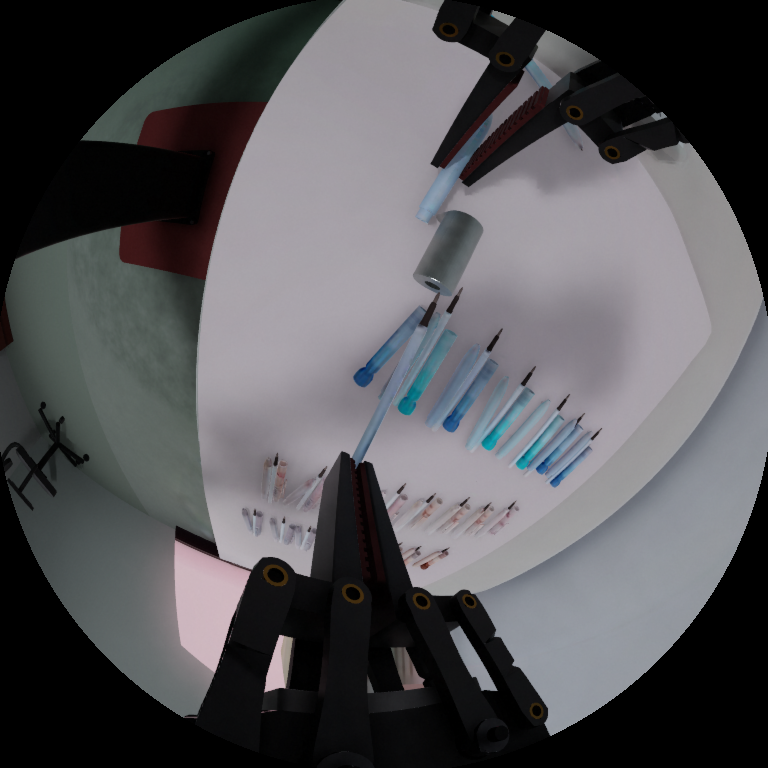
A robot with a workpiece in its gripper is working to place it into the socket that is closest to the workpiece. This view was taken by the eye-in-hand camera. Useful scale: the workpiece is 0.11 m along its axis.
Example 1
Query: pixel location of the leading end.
(439, 292)
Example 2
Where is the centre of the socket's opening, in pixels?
(432, 285)
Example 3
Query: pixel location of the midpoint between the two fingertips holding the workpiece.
(347, 477)
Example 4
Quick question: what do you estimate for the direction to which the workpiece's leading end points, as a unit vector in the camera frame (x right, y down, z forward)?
[0.44, -0.90, 0.00]
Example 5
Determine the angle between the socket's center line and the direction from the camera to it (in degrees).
75 degrees
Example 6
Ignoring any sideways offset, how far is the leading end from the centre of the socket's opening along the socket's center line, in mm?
2 mm
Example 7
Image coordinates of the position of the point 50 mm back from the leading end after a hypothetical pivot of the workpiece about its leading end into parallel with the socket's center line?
(395, 377)
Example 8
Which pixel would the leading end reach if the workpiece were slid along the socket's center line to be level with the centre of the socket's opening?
(440, 289)
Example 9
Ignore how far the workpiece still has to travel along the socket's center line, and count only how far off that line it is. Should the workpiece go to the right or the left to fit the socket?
It should go to the left.
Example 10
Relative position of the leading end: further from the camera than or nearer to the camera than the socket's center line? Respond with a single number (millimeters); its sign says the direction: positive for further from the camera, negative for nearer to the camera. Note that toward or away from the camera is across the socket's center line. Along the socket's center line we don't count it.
-1
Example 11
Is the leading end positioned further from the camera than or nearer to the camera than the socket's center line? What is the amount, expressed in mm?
nearer, 1 mm
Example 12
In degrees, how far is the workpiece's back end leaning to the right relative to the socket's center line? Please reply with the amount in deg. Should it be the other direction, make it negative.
1
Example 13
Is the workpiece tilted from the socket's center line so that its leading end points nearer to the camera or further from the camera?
further
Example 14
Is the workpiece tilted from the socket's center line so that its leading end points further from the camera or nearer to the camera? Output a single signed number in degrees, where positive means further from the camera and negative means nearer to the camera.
8
